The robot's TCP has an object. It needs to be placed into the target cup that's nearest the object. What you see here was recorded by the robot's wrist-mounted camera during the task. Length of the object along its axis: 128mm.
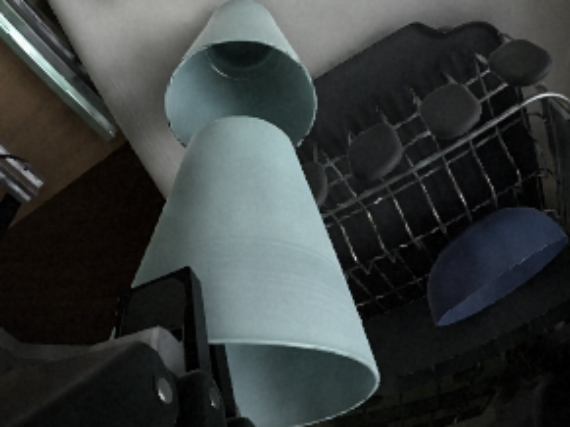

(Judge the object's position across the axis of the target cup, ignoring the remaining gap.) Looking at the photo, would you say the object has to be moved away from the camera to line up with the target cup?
No
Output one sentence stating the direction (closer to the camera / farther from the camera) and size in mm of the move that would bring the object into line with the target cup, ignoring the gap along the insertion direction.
Move it 10.8 mm closer to the camera.
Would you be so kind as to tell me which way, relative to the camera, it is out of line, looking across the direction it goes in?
Away from the camera
